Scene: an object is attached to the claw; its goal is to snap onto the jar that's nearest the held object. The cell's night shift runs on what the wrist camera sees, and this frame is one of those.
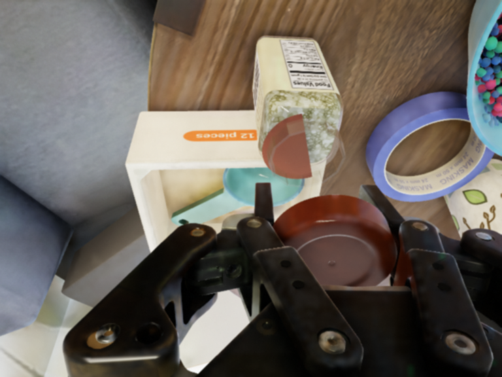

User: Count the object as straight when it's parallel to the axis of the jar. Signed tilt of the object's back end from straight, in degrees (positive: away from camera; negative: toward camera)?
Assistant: -7.4°
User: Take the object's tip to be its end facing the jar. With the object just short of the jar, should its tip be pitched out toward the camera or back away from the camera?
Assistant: Out toward the camera
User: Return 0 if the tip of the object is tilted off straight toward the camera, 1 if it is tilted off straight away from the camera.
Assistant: 1
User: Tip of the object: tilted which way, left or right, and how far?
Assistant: 2.0° to the right
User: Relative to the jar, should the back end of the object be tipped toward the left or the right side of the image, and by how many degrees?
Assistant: Toward the right side, 2.0 degrees
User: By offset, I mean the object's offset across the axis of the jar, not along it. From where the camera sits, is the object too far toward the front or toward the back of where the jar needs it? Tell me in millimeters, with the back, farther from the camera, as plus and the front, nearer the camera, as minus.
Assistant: -10.4 mm
